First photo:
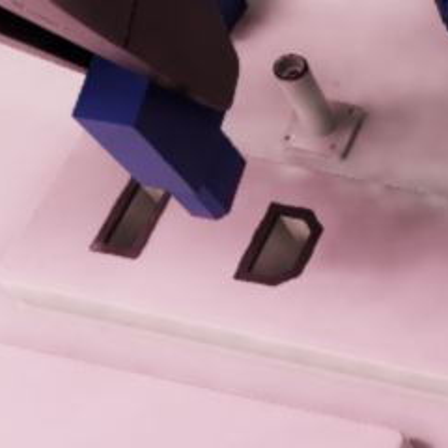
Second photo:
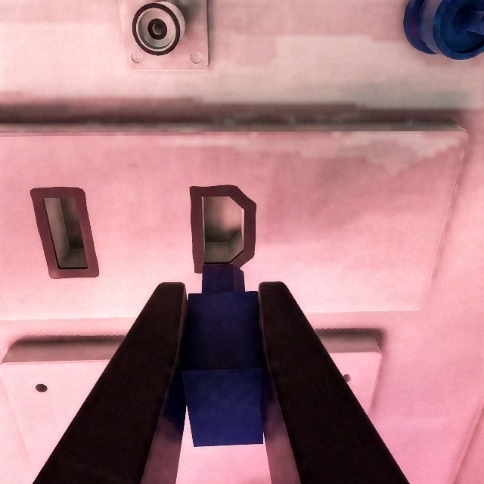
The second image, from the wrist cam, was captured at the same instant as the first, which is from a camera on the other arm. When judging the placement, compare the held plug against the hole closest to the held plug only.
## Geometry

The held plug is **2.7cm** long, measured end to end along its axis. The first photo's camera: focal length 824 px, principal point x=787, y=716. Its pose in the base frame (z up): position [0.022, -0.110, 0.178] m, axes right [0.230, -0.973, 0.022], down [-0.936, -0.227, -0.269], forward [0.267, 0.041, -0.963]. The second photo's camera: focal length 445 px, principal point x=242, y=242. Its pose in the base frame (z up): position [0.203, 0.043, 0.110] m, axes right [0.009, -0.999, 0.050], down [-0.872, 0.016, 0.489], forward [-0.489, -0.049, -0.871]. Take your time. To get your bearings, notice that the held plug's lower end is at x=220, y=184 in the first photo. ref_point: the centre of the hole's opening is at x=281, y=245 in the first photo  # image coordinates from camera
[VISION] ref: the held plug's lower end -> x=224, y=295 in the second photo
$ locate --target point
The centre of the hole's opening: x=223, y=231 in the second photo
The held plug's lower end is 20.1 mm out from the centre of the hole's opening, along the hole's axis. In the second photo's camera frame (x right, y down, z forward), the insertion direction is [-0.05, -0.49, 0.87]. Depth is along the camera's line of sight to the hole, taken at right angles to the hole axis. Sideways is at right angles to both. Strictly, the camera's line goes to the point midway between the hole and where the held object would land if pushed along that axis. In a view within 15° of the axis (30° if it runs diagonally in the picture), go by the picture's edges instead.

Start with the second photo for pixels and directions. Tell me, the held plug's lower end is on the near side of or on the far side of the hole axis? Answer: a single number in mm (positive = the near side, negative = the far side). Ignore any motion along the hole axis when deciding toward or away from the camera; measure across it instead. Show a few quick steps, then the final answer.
The second photo: leading end at x=224, y=295, hole at x=223, y=231
The first photo: leading end at x=220, y=184, hole at x=281, y=245
Let g be the gap along the axis, d the offset away from the second photo's camera, and s the offset to the right in the second photo
s ≈ -0.1 mm
In the second photo it looks 13.3 mm out along the axis: 0.47 g + 0.88 d = 13.3
In the first photo it looks 13.9 mm out along the axis: 0.78 g - 0.42 d - 0.47 s = 13.9
Solving: g = 20.1 mm, d = 4.4 mm
=> -4.4
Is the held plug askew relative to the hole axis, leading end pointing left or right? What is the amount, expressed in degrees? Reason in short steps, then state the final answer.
Leading end at x=224, y=295
20 mm back along its center line: x=225, y=376
If it were straight, that would be at x=226, y=366
The difference has a component of 1.8 px left
At about 5.9 px/mm, that's 1.8 / 5.9 = 0.3 mm
Its back end leans asin(0.3 / 20) = 1° that way, so its leading end points right
=> Right, 1°
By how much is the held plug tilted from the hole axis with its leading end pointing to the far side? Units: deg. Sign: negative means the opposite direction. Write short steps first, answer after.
If it were straight, the held plug would be seen about 36° from end-on
It's seen about 44° from end-on
Its back end leans 44 - 36 = 8° to the far side, so its leading end points to the near side
=> -8
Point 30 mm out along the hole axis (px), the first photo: x=198, y=126
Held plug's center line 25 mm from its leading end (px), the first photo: x=126, y=79
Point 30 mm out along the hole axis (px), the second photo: x=225, y=308
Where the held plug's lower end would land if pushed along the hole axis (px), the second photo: x=223, y=247
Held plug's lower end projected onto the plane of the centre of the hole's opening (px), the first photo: x=274, y=259
